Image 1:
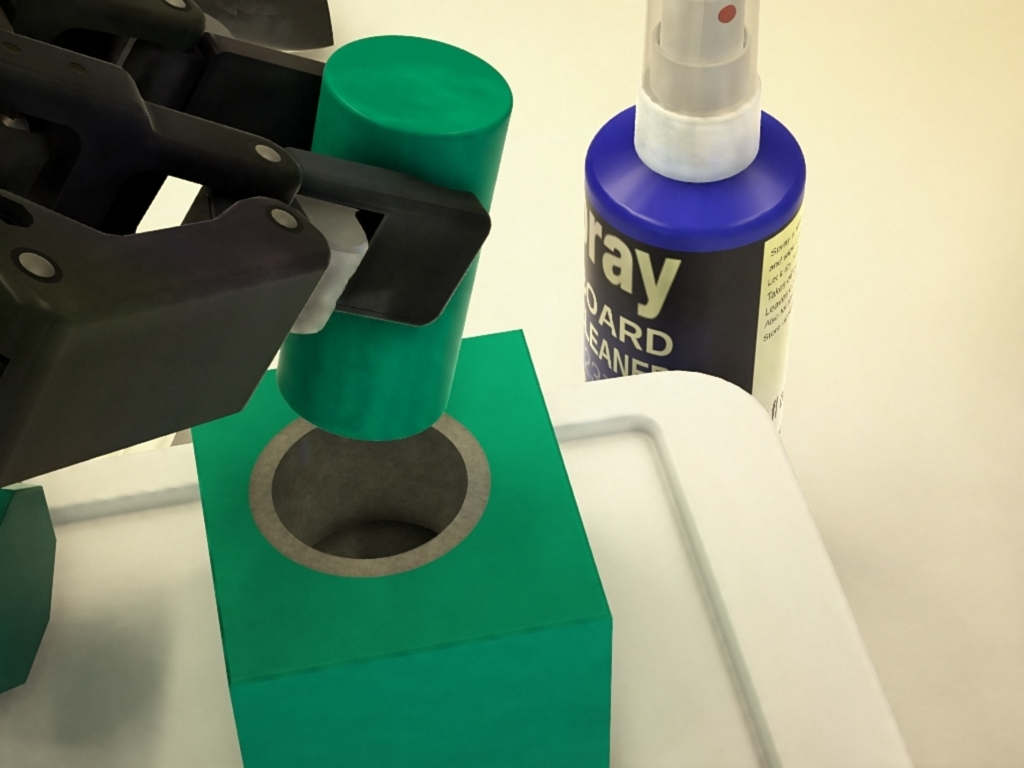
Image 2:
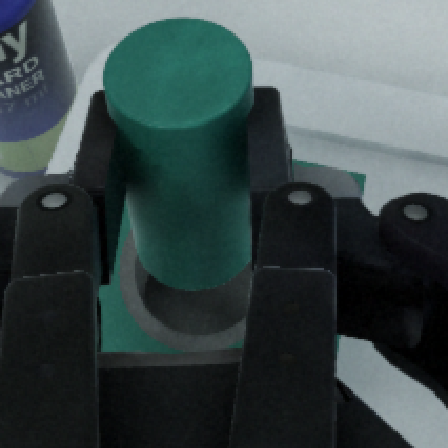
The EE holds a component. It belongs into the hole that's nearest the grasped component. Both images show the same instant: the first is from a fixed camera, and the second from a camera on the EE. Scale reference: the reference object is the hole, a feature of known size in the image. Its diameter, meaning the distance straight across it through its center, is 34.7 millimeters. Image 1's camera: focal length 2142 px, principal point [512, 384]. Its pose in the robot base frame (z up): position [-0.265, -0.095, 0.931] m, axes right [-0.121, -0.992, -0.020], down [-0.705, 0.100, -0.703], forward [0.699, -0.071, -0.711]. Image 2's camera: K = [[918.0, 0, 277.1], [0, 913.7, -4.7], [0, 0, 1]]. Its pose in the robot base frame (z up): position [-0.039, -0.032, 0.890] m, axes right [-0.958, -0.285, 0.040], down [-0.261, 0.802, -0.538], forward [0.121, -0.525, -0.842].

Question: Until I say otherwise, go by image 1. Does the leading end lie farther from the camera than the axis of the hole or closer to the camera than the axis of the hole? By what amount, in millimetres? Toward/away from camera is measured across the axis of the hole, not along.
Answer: Farther, 0.5 mm
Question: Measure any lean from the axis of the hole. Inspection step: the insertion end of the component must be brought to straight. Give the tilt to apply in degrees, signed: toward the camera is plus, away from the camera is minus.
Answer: -6.3°
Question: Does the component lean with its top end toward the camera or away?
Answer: away
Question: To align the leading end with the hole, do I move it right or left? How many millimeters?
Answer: Left, 0.4 mm
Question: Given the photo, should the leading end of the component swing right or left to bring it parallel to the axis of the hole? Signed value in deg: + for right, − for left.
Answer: 12.8
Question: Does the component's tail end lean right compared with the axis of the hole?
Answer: Yes
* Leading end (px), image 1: [362, 387]
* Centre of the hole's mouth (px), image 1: [369, 483]
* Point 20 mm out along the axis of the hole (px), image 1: [361, 405]
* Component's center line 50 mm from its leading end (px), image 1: [409, 136]
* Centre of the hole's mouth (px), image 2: [201, 266]
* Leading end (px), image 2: [196, 235]
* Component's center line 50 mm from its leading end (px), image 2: [182, 100]
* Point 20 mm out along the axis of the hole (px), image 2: [198, 242]
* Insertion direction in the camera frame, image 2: [-0.04, 0.54, 0.84]
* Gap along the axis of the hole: 23.8 mm
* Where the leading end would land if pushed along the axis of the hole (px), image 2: [200, 264]
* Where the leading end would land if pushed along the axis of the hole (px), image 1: [371, 481]
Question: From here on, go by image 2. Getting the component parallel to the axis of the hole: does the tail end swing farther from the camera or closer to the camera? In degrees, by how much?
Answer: Closer, 14.3°
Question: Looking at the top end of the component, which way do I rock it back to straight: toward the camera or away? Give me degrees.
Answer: Toward the camera, 14.3°
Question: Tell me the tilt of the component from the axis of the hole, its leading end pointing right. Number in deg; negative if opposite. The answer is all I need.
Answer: 0.1
